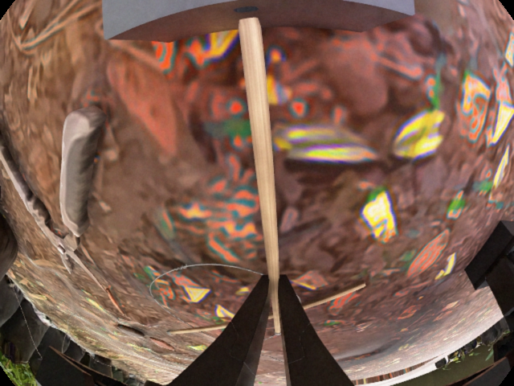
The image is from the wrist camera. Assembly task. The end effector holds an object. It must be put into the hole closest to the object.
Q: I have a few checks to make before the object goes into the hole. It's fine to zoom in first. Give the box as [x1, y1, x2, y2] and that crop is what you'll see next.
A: [150, 0, 300, 150]
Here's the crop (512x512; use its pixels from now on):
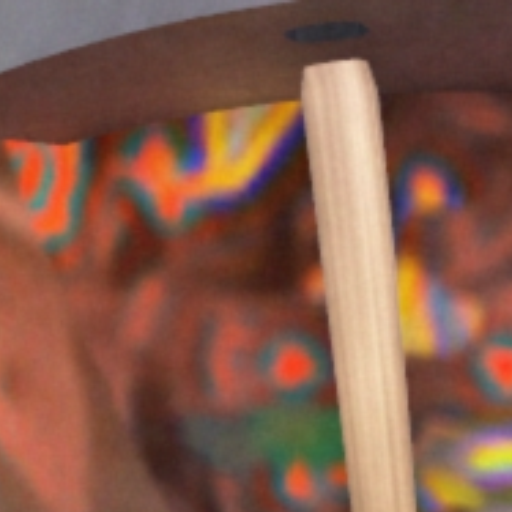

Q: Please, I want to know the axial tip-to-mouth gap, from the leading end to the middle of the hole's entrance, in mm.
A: 3.1 mm

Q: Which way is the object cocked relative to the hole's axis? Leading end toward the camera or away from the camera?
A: toward

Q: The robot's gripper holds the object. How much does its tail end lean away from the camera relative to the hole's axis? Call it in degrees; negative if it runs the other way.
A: 4

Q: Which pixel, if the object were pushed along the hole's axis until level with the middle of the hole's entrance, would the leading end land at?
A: [334, 26]

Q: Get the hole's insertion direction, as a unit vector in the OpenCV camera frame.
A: [-0.06, -0.83, -0.55]

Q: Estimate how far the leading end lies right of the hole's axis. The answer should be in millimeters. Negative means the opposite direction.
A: 0.6

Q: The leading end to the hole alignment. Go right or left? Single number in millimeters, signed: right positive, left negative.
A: -0.6

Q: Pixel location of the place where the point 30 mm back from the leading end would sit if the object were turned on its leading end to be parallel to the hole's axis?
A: [362, 458]

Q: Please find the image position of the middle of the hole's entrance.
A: [326, 32]

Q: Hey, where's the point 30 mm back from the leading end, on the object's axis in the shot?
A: [378, 448]

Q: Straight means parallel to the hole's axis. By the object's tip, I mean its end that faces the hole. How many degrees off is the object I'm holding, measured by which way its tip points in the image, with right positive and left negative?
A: -3°

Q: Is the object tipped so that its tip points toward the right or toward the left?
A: Its tip points toward the left.

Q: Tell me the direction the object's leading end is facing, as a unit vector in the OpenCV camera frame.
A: [-0.10, -0.79, -0.60]

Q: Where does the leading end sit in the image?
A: [336, 65]

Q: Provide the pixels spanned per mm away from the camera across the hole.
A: 3.5
